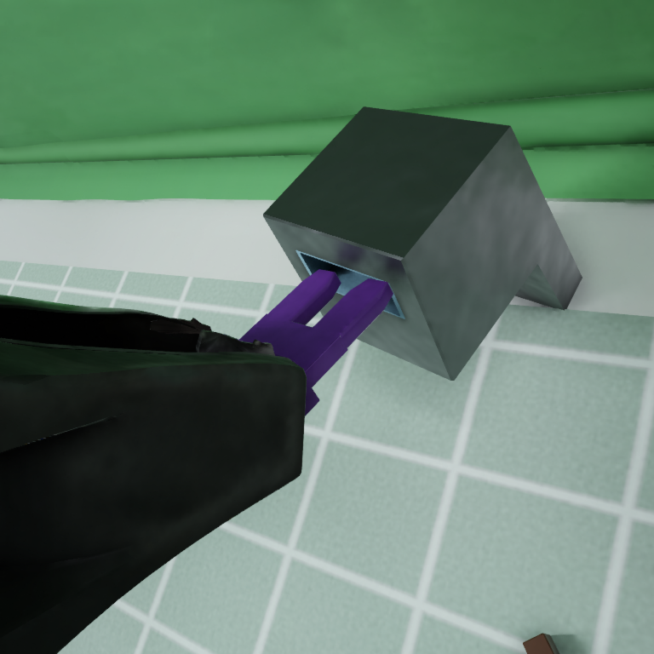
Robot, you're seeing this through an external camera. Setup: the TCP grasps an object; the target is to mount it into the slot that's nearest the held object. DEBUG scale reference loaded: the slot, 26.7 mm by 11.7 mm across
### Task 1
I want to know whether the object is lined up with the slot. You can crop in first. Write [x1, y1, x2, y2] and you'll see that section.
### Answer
[240, 210, 490, 460]
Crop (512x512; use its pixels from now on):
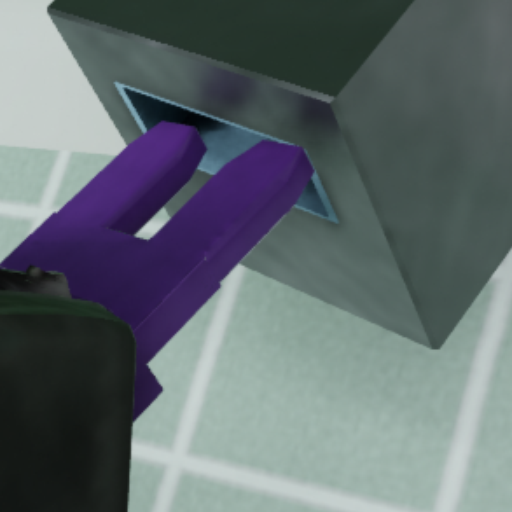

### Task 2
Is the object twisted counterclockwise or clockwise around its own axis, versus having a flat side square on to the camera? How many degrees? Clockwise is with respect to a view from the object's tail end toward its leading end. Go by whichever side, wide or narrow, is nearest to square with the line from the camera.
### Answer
Clockwise, 33°

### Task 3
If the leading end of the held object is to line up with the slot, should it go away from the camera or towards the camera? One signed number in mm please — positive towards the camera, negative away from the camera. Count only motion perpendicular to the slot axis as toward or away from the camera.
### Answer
-10

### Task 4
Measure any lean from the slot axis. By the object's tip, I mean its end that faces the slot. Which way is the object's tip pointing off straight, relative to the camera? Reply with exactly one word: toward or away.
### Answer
away

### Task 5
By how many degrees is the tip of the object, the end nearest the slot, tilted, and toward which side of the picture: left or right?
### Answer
5° to the right

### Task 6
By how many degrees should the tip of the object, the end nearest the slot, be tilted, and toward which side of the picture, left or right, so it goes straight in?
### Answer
5° to the left

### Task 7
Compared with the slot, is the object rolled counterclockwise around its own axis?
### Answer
Yes

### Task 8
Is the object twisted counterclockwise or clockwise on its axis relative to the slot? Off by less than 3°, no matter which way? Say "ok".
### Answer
Counterclockwise
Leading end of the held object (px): (237, 142)
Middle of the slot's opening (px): (222, 150)
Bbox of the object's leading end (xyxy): [161, 115, 323, 173]
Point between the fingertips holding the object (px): (1, 337)
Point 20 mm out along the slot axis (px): (113, 282)
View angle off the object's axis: 64°
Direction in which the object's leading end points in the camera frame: [0.66, -0.66, 0.36]
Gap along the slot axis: 2 mm
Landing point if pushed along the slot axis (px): (250, 127)
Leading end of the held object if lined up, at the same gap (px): (210, 164)
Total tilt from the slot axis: 6°
